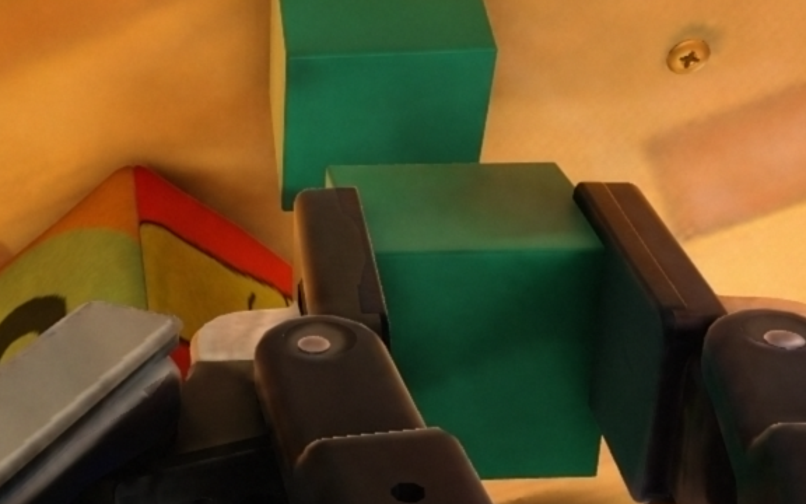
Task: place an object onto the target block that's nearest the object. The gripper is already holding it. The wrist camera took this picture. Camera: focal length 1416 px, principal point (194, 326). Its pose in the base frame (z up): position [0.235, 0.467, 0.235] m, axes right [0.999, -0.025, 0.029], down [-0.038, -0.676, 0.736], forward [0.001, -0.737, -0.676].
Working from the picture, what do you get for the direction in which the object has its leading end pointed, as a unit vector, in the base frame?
[-0.01, -0.37, -0.93]
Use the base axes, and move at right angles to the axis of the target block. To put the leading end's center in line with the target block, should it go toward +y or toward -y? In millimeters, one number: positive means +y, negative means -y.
-1.0
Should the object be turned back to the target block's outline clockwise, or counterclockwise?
counterclockwise
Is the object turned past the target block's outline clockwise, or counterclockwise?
clockwise
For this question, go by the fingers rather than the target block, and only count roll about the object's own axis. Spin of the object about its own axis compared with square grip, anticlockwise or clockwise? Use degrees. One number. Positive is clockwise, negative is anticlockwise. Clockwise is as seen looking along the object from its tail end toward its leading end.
1
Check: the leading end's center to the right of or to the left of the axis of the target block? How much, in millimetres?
Right, 3.1 mm
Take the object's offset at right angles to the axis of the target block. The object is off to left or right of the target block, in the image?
Right
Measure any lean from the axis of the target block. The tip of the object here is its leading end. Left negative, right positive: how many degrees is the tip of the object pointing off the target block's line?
-5°
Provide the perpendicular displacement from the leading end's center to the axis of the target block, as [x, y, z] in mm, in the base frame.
[-3.0, -1.0, 0.0]
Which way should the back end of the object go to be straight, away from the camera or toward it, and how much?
Away from the camera, 21 degrees.
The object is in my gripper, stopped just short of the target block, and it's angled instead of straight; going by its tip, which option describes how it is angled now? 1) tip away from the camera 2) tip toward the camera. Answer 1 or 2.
1
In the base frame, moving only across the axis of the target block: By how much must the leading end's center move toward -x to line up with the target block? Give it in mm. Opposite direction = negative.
3.0
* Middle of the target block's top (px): (384, 135)
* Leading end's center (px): (434, 269)
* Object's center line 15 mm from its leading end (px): (456, 318)
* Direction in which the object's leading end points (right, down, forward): [-0.03, -0.43, 0.90]
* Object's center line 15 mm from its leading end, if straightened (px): (451, 355)
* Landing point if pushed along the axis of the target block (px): (405, 129)
